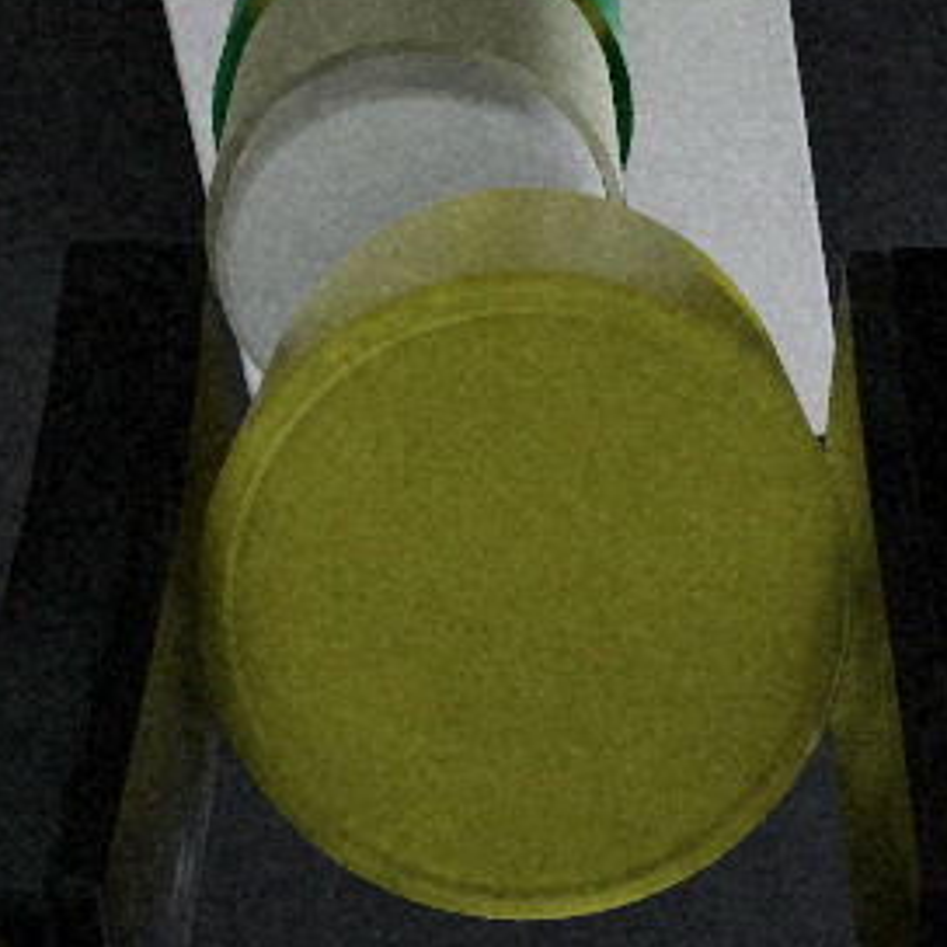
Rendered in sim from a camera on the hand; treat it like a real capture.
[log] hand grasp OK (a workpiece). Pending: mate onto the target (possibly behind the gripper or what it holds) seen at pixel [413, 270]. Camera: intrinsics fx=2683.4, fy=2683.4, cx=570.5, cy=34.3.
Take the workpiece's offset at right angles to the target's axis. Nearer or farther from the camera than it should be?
farther
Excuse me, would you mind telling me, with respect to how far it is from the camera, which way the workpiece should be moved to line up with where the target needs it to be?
Nearer the camera
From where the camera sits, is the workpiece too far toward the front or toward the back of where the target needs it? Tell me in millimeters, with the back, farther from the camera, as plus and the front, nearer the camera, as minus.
+1.9 mm
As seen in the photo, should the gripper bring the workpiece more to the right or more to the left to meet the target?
It should bring it more to the left.
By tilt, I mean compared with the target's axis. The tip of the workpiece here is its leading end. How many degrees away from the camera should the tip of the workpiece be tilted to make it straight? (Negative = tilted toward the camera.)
-17°
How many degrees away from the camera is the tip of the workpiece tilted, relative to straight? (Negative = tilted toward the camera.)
17°
